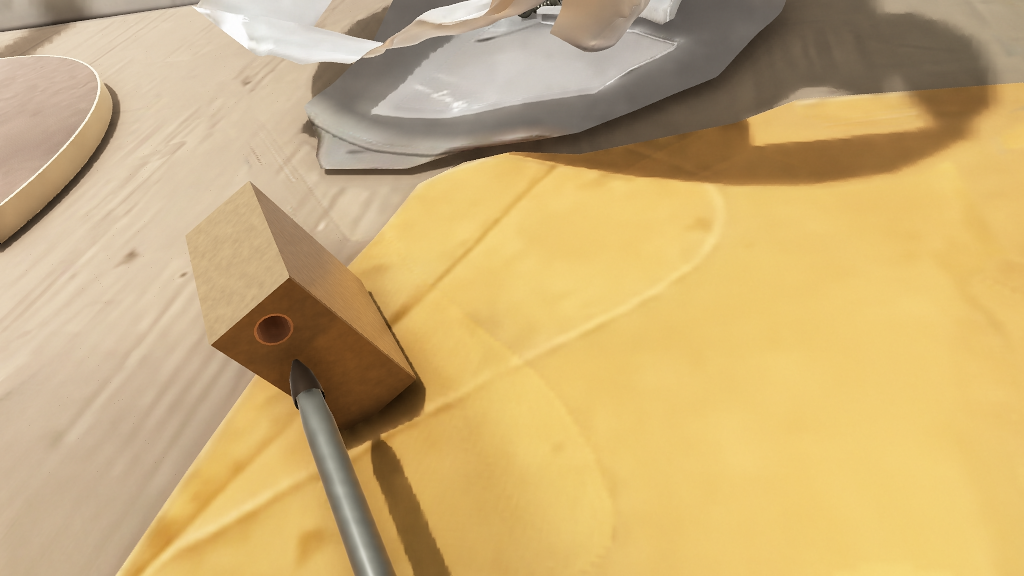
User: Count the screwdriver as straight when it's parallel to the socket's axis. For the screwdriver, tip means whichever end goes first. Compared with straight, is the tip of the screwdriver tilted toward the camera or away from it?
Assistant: The tip is tilted 3° toward the camera.
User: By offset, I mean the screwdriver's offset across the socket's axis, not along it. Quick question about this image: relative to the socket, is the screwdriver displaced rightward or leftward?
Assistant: It's displaced rightward.
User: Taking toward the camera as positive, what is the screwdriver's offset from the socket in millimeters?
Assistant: -7 mm
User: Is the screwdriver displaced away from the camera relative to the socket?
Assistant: Yes
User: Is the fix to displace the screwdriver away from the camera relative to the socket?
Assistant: No
